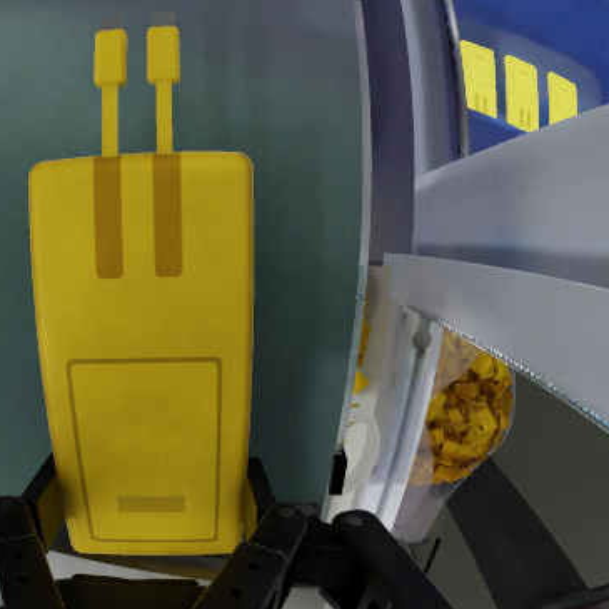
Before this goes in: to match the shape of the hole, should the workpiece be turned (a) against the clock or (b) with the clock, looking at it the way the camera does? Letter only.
b
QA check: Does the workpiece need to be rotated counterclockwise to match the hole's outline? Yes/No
No
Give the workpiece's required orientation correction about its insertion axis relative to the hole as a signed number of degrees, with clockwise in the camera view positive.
12°
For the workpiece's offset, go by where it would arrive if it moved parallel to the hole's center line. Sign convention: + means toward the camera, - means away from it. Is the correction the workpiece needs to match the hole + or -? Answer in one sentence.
The correction is -.
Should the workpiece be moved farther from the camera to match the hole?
Yes
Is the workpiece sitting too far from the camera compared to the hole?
No
